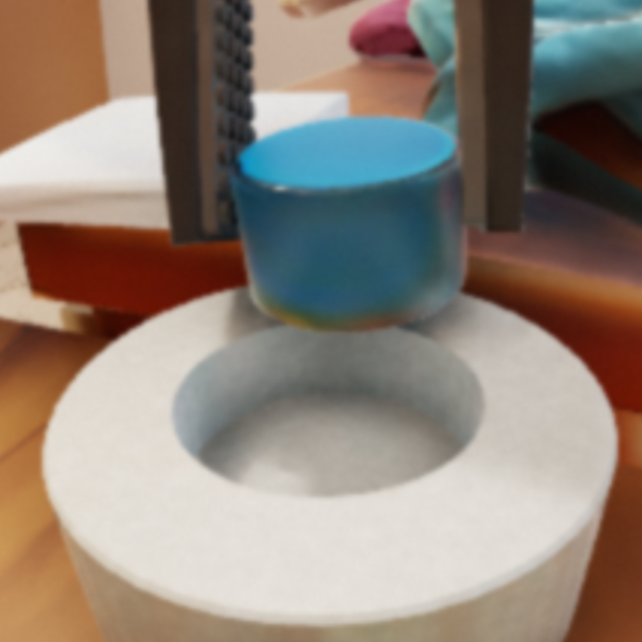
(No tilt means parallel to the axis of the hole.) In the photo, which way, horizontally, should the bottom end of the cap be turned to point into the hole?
Left

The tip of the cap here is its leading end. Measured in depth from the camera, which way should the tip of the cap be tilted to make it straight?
Toward the camera

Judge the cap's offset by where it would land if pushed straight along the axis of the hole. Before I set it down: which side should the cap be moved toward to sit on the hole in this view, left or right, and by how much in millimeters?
Left, 4.2 millimeters

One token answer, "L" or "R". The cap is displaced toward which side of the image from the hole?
R

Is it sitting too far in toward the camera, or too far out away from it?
Too far out away from it

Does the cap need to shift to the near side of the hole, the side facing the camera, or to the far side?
near

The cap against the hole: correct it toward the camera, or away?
toward the camera
